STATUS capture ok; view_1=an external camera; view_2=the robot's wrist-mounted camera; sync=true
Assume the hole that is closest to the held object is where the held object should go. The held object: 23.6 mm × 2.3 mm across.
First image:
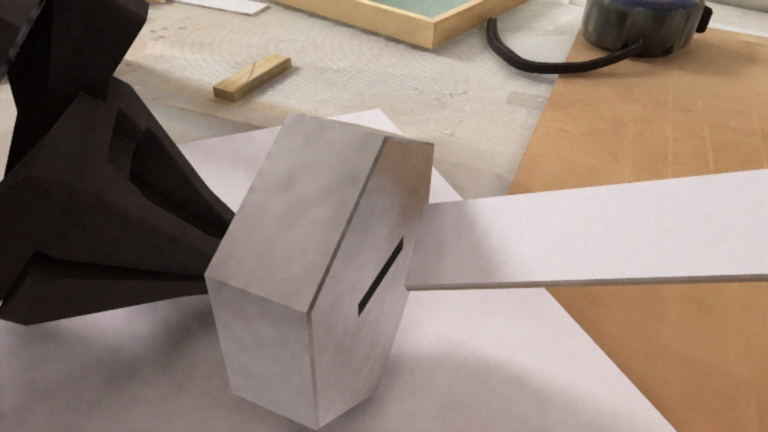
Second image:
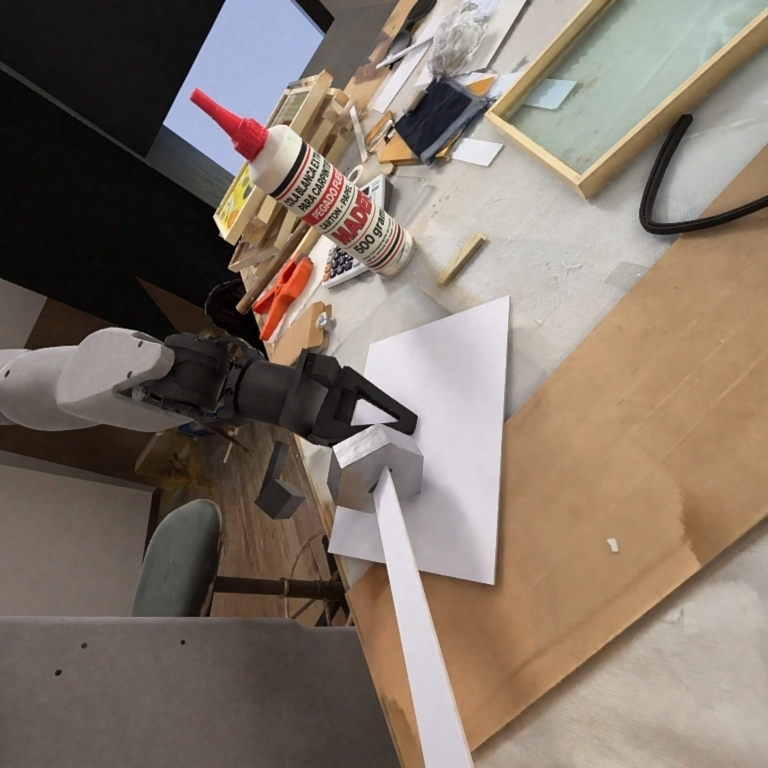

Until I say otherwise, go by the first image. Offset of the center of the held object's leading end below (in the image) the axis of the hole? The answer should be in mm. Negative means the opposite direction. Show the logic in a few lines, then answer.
Leading end at (416, 245), hole at (382, 274)
Gap along the axis ≈ 6.1 mm
Pushed straight in, it lands at (392, 237)
Its miss has a component of 37.6 px toward the top of the picture
Scale that way ≈ 4.27 px/mm
Offset = 37.6 / 4.27 = 8.8 mm
Final answer: -8.8
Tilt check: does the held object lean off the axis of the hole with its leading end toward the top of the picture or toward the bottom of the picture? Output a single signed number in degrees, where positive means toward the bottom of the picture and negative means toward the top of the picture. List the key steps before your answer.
Leading end at (416, 245)
50 mm back along its center line: (657, 229)
If it were straight, that would be at (645, 316)
The difference has a component of 82.0 px toward the top of the picture
At about 5.06 px/mm, that's 82.0 / 5.06 = 16.2 mm
Its tail end leans asin(16.2 / 50) = 19° that way, so its leading end points toward the bottom of the picture
Final answer: 19
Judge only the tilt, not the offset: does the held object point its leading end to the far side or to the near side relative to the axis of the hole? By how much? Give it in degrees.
far side, 12°
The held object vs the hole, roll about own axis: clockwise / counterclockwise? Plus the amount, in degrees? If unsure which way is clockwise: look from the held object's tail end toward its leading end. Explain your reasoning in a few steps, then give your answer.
Across its leading end, its midline runs from (405, 288) to (426, 207)
Matched to the hole, that would run from (400, 278) to (429, 216)
So it's rolled about 15° counterclockwise
Final answer: counterclockwise, 15°
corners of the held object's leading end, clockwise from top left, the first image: (424, 204), (427, 210), (407, 291), (403, 285)
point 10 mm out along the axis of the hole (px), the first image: (422, 287)
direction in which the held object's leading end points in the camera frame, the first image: [-0.89, 0.09, 0.45]
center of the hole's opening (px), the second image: (380, 481)
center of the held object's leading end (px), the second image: (380, 480)
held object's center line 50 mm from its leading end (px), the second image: (391, 525)
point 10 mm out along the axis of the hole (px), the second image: (385, 491)
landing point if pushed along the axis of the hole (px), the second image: (377, 473)
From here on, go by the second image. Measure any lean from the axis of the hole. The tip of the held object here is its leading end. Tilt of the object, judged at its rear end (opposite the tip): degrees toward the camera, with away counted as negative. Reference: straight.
21°
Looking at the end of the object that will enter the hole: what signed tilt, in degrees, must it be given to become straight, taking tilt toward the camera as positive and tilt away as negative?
21°
